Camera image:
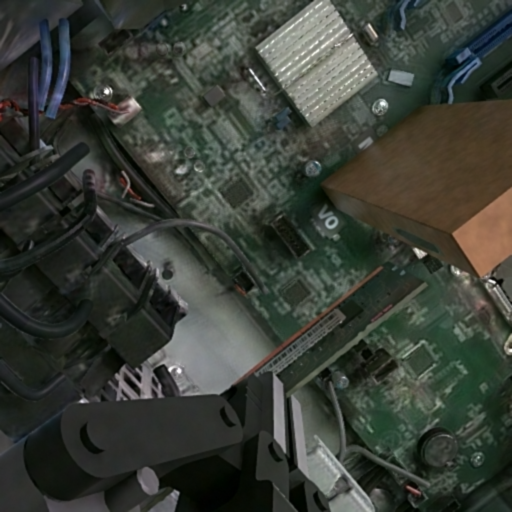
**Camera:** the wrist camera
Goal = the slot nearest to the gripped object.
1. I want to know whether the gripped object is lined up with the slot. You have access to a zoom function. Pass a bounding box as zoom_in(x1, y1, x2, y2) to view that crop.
zoom_in(272, 190, 512, 430)
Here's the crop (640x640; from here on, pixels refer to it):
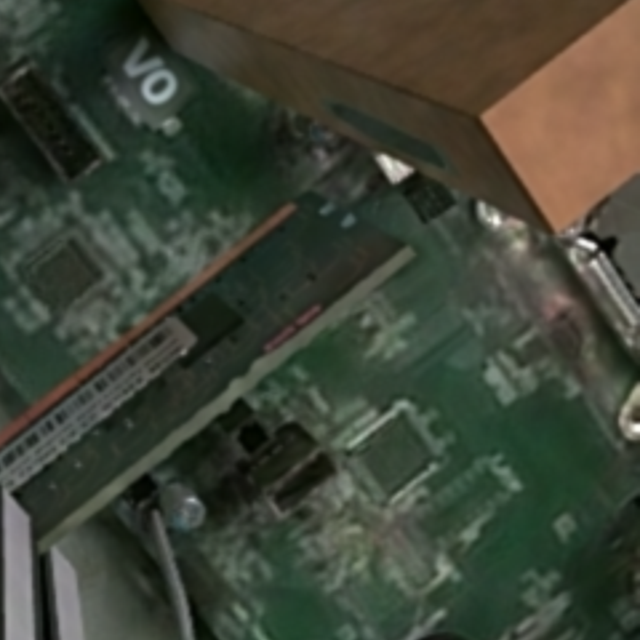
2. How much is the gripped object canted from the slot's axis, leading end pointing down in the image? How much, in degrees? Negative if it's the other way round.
-1
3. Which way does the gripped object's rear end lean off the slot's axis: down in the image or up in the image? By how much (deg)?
Down, 1 degree
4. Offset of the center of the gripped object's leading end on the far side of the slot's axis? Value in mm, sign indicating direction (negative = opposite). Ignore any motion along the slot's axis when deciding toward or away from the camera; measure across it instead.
+2
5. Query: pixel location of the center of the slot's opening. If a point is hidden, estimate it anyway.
(382, 132)
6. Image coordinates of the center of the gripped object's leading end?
(357, 218)
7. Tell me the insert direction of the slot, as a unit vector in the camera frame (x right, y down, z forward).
[0.79, -0.62, -0.02]
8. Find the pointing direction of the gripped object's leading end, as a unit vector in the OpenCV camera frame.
[0.78, -0.63, -0.01]
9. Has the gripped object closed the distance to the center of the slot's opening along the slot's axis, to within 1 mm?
No
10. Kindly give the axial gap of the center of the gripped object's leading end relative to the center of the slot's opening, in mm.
9 mm
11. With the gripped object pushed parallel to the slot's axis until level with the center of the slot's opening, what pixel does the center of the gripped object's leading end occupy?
(413, 175)
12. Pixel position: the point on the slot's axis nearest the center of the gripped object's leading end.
(326, 176)
